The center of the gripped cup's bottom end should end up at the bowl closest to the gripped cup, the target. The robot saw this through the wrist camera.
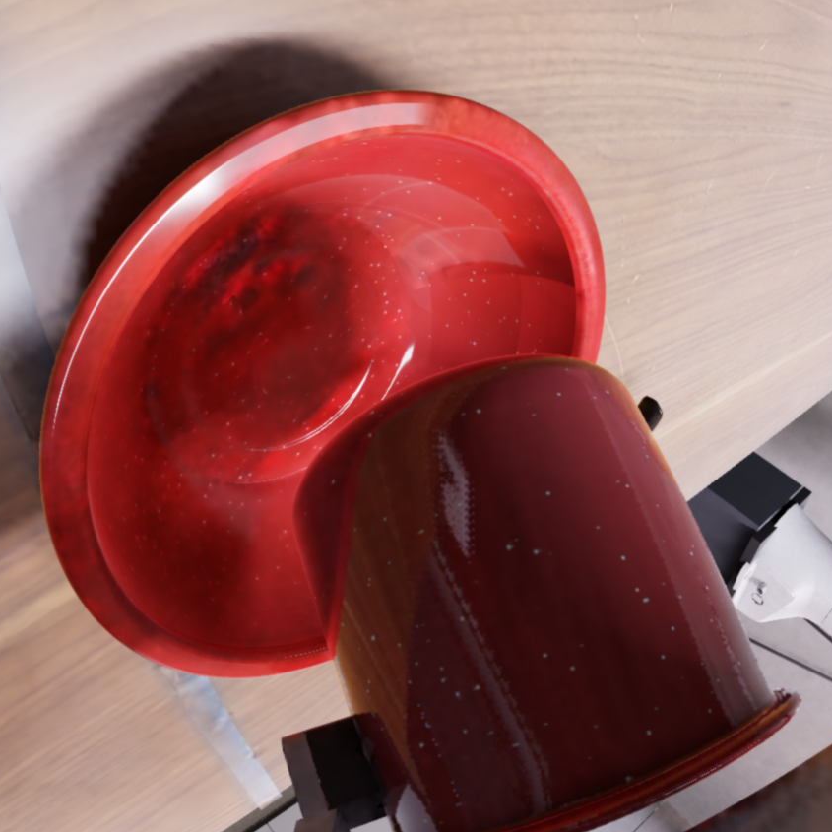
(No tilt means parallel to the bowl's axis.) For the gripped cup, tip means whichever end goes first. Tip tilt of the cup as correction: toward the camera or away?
As correction, the tip should be tilted 9° away from the camera.
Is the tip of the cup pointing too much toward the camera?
Yes
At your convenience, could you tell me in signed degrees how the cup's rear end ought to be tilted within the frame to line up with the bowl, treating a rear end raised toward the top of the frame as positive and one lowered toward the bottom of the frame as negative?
+26°
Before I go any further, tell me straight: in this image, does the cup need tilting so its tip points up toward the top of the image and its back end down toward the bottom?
No
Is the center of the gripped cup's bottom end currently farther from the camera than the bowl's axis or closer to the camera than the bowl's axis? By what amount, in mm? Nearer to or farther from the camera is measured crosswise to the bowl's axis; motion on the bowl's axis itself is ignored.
2.2 mm farther
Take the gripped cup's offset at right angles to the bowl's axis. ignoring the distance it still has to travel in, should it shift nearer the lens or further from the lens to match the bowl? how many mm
nearer the lens, 2.2 mm
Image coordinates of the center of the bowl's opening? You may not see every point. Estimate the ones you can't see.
(386, 437)
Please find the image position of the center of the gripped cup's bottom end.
(457, 452)
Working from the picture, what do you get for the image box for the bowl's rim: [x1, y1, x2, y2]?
[87, 133, 589, 659]
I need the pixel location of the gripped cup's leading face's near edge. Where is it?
(375, 395)
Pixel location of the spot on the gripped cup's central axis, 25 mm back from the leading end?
(496, 548)
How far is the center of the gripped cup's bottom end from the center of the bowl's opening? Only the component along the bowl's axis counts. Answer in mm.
18.1 mm
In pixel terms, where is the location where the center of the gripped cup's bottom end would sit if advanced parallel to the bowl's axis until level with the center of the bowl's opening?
(411, 415)
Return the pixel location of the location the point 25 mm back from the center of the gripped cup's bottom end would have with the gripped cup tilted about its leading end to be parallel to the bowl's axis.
(533, 512)
